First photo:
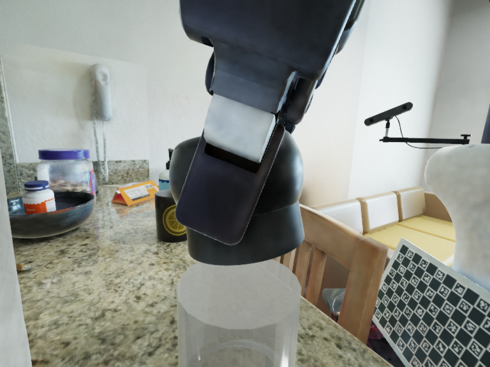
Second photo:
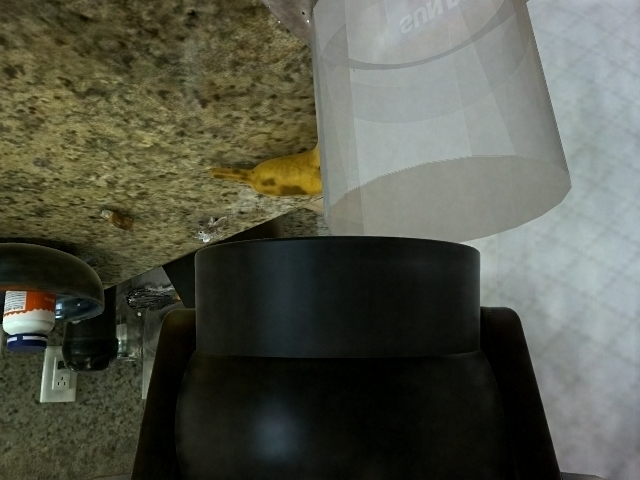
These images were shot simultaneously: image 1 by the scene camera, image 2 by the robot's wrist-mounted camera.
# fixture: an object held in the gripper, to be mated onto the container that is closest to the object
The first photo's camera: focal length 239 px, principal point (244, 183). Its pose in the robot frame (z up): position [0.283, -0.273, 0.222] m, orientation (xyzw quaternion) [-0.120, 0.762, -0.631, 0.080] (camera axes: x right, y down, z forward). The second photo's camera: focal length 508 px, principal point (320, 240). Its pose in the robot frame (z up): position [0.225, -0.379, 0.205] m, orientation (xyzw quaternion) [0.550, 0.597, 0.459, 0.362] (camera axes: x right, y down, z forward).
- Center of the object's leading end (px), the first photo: (246, 240)
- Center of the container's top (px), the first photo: (239, 281)
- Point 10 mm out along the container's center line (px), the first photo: (240, 254)
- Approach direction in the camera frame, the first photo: [-0.03, 0.98, 0.19]
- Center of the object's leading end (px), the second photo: (336, 256)
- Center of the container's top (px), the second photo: (442, 212)
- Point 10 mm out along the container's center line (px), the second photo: (451, 266)
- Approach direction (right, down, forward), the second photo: [-0.07, -0.95, 0.32]
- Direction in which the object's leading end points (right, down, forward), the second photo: [0.00, -0.99, 0.15]
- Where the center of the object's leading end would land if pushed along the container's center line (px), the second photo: (333, 221)
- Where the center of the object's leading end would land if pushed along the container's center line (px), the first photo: (245, 254)
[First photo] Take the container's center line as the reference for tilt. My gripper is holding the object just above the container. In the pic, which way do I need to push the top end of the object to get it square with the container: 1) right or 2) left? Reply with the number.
1
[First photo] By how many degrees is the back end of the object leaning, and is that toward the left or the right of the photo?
10°, toward the left.
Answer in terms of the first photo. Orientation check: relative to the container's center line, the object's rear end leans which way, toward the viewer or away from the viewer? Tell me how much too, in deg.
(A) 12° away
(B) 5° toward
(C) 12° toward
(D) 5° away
D
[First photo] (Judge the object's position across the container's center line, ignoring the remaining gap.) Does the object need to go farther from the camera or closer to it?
Closer to the camera, by 19 mm.
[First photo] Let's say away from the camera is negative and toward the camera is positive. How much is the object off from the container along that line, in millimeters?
-19 mm
